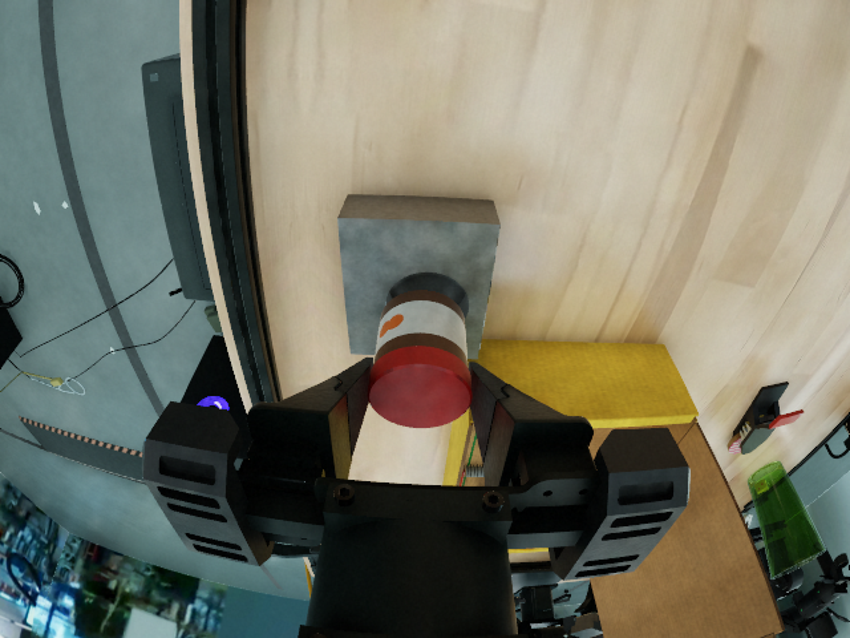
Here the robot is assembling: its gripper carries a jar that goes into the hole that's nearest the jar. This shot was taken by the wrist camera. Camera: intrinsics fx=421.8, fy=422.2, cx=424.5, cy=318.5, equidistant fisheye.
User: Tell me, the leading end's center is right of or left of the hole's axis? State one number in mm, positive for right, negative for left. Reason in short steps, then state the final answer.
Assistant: Leading end at (422, 320), hole at (427, 306)
Gap along the axis ≈ 9.4 mm
Pushed straight in, it lands at (422, 309)
Its miss has a component of 4.5 px left
Scale that way ≈ 1.86 px/mm
Offset = 4.5 / 1.86 = 2.4 mm
=> -2.4
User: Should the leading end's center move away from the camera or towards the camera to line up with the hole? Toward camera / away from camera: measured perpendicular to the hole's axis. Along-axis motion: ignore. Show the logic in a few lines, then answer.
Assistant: Leading end at (422, 320), hole at (427, 306)
Gap along the axis ≈ 9.4 mm
Pushed straight in, it lands at (422, 309)
Its miss has a component of 2.9 px away from the camera
Scale that way ≈ 1.44 px/mm
Offset = 2.9 / 1.44 = 2.0 mm
=> Towards
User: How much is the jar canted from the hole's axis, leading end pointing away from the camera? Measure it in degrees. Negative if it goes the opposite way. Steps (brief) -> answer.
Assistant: Leading end at (422, 320)
50 mm back along its center line: (419, 397)
If it were straight, that would be at (420, 395)
The difference has a component of 1.6 px away from the camera
At about 1.43 px/mm, that's 1.6 / 1.43 = 1.1 mm
Its rear end leans asin(1.1 / 50) = 1° that way, so its leading end points towards the camera
=> -1
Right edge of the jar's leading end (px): (463, 322)
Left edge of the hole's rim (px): (385, 305)
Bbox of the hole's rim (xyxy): [385, 272, 469, 337]
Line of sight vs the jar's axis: 42 deg
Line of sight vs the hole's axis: 39 deg
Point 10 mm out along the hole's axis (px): (427, 318)
